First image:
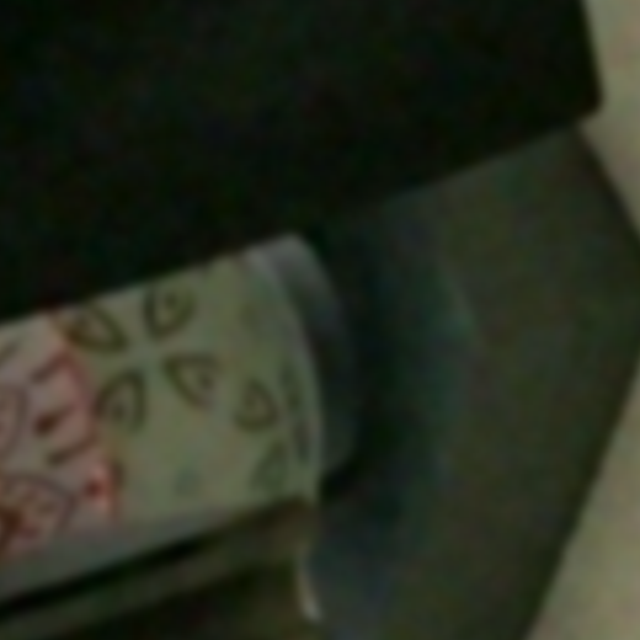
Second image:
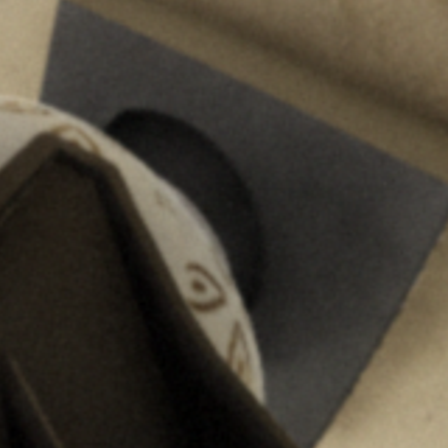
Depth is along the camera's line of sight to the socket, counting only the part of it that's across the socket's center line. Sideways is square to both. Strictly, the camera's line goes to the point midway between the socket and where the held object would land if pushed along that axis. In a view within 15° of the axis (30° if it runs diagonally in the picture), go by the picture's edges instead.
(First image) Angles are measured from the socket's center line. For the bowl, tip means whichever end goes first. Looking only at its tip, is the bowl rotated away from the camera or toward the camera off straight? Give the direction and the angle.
Away from the camera, 5°

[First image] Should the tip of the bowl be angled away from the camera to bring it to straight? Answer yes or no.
no

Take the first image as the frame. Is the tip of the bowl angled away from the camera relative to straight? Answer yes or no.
yes

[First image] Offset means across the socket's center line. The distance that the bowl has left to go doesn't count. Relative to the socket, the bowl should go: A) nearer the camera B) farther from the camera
B

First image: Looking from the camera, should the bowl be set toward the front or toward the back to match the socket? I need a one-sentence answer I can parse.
It should be set toward the back.

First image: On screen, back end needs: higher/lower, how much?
Higher, 10°

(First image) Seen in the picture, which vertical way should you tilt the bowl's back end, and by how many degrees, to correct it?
Up, 10°
